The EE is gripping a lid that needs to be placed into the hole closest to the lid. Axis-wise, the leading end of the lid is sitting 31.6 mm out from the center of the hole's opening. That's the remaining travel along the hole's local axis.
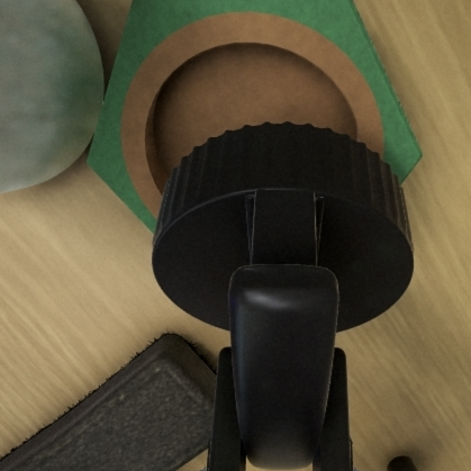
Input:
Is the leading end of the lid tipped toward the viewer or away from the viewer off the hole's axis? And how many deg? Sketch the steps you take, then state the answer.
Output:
If it were straight, the lid would be seen about 32° from end-on
It's seen about 49° from end-on
Its rear end leans 49 - 32 = 17° away from the viewer, so its leading end points toward the viewer
So: 17° toward
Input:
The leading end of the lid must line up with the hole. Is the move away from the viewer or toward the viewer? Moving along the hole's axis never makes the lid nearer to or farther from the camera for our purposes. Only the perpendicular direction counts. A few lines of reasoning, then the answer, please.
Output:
Leading end at [284, 219], hole at [253, 159]
Gap along the axis ≈ 31.6 mm
Pushed straight in, it lands at [286, 168]
Its miss has a component of 5.5 px away from the viewer
Scale that way ≈ 2.83 px/mm
Offset = 5.5 / 2.83 = 1.9 mm
So: toward
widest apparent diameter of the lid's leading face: 242 px
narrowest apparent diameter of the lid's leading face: 164 px
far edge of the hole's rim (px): [247, 247]
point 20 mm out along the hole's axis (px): [249, 189]
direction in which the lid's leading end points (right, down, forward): [0.00, -0.86, 0.50]
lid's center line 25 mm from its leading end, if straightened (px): [282, 273]
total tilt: 18°
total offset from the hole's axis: 11.2 mm
